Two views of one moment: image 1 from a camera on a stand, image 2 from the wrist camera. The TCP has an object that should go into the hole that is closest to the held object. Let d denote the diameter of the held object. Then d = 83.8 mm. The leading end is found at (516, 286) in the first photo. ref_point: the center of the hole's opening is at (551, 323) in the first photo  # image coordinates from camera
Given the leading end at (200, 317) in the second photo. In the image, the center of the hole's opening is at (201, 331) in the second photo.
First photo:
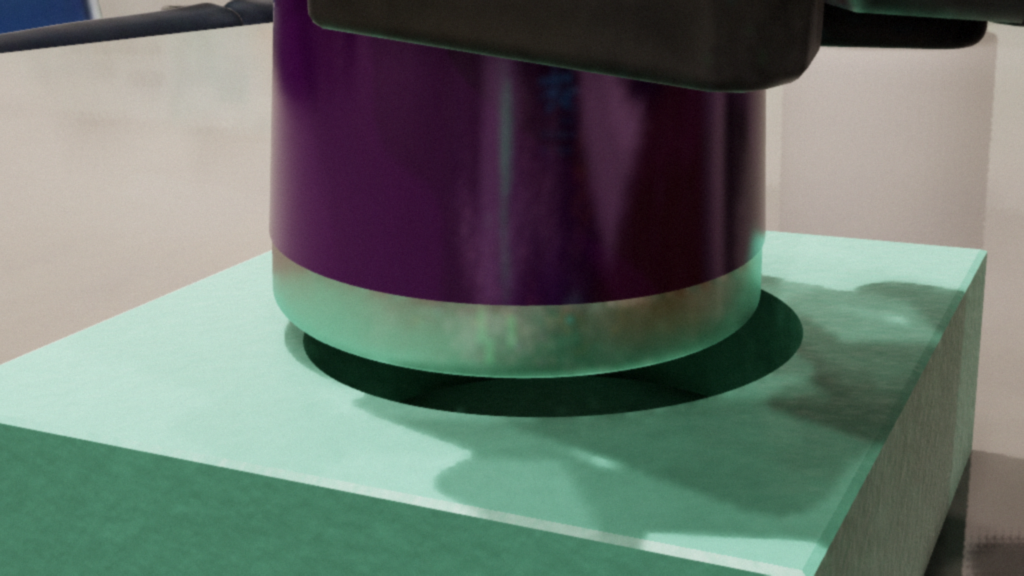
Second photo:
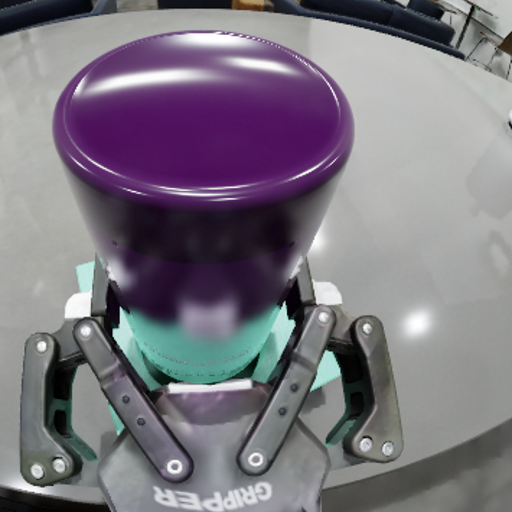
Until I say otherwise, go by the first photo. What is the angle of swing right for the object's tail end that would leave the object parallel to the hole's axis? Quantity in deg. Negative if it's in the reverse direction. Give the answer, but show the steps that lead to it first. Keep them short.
Leading end at (516, 286)
30 mm back along its center line: (518, 116)
If it were straight, that would be at (511, 115)
The difference has a component of 6.7 px right
At about 5.98 px/mm, that's 6.7 / 5.98 = 1.1 mm
Its tail end leans asin(1.1 / 30) = 2° that way, so its leading end points left
So: -2

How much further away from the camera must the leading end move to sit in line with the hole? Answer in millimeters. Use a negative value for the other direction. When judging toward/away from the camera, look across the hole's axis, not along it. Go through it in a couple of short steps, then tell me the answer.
The first photo: leading end at (516, 286), hole at (551, 323)
The second photo: leading end at (200, 317), hole at (201, 331)
Let g be the gap along the axis, d the offset away from the first photo's camera, and s the offset to the right in the first photo
s ≈ -5.9 mm
In the first photo it looks 6.5 mm out along the axis: 0.95 g + 0.32 d = 6.5
In the second photo it looks -0.9 mm across the axis (right is positive): 0.66 d + 0.75 s = -0.9
Solving: g = 5.0 mm, d = 5.3 mm
So: -5.3

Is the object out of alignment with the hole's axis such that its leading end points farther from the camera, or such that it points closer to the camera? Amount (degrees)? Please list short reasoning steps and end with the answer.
If it were straight, the object would be seen about 73° from end-on
It's seen about 71° from end-on
Its tail end leans 73 - 71 = 2° closer to the camera, so its leading end points farther from the camera
So: farther, 2°
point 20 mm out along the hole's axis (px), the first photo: (549, 209)
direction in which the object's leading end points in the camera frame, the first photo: [-0.01, 0.94, 0.33]
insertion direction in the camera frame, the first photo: [0.03, 0.96, 0.29]
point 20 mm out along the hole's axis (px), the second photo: (201, 320)
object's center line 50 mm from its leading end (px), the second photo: (201, 285)
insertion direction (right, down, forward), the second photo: [-0.03, 0.53, 0.85]
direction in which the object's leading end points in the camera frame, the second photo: [-0.02, 0.48, 0.88]
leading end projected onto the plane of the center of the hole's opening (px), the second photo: (200, 320)
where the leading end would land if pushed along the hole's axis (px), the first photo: (517, 314)
